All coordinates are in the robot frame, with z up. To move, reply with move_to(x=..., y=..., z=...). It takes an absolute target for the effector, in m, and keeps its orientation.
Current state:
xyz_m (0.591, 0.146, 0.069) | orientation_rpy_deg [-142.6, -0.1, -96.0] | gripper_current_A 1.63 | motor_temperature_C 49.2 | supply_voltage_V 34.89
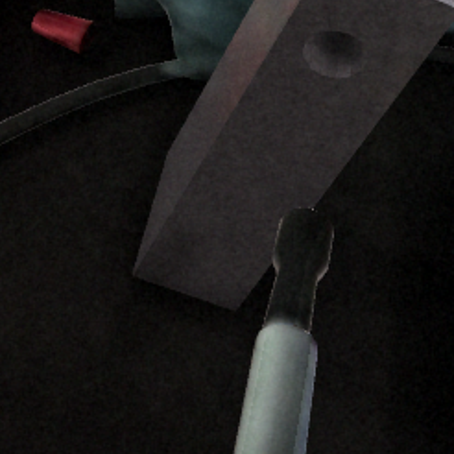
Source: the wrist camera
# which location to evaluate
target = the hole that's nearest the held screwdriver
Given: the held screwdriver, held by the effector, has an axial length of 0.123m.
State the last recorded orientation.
[-142.6, -0.1, -96.0]
